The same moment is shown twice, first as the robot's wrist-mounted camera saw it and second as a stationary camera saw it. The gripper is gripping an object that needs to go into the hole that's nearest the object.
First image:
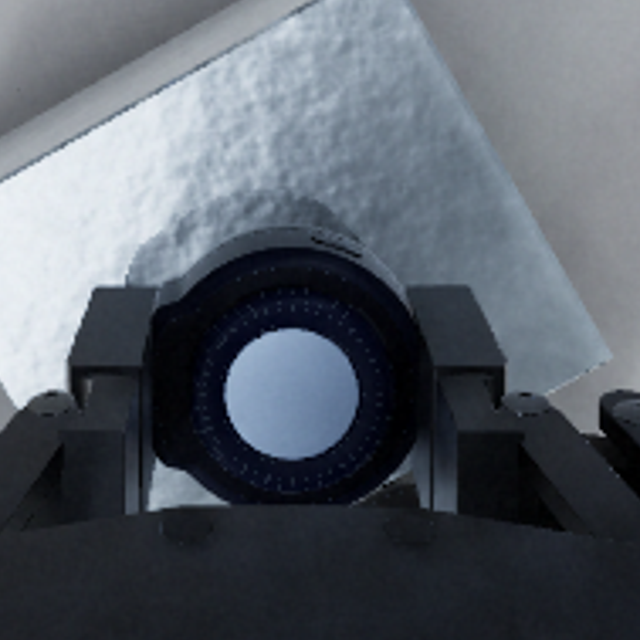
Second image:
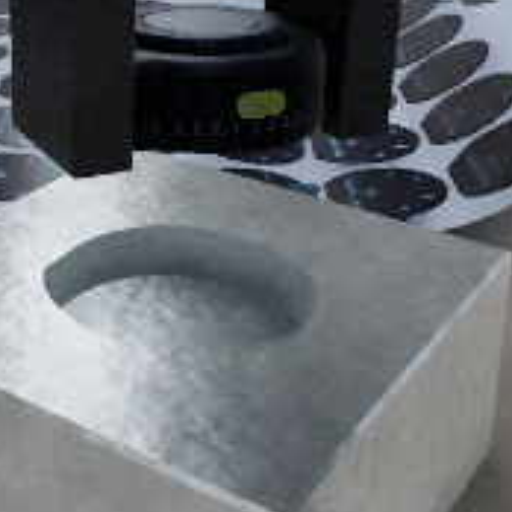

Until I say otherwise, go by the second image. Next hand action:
Swing the object's tail end 2.9° right and 2.2° towards the camera, pivoting on its leading end. Move the object 4.3 mm towards the camera. Then slide it straight in.
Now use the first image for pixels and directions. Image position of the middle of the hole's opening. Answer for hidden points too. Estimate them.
[252, 311]
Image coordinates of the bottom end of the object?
[280, 350]
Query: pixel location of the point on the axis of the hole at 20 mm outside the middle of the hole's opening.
[256, 382]
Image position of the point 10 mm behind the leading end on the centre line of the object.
[282, 386]
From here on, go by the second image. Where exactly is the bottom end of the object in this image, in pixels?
[193, 118]
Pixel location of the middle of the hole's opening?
[179, 282]
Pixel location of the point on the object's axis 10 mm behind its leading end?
[194, 38]
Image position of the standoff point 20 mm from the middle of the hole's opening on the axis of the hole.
[189, 126]
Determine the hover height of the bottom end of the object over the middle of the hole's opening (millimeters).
19.5
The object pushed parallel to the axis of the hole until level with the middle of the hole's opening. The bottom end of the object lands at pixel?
[184, 266]
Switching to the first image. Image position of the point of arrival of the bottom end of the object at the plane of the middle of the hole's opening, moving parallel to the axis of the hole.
[273, 285]
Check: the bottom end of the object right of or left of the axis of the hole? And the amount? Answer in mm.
2.9 mm right
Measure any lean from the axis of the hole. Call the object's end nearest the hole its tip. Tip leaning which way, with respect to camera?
Away from the camera.
